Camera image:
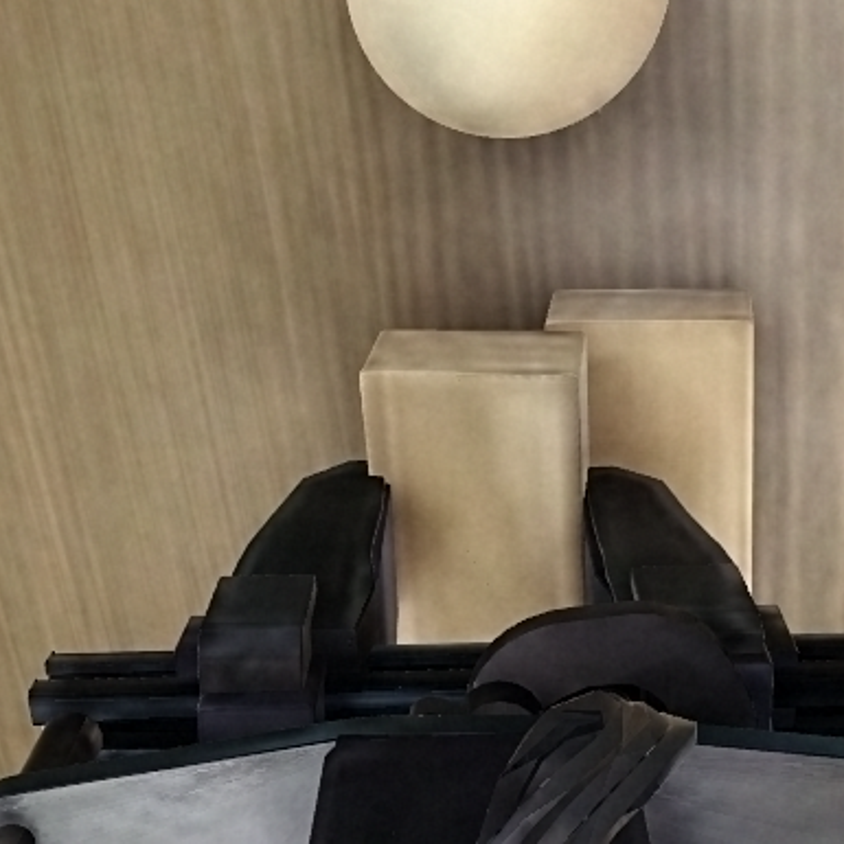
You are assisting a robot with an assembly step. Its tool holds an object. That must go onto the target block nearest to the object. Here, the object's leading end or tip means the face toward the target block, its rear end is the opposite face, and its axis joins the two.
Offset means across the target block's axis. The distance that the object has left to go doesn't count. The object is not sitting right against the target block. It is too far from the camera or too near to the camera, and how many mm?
Too near to the camera, by 13.1 mm.

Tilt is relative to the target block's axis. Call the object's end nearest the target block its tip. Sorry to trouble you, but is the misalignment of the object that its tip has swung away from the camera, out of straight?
No

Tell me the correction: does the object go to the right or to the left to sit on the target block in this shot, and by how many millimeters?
To the right, 25.8 millimeters

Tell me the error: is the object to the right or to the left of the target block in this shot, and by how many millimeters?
To the left, 25.8 millimeters

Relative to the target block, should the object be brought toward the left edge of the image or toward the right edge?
It should be brought toward the right edge.
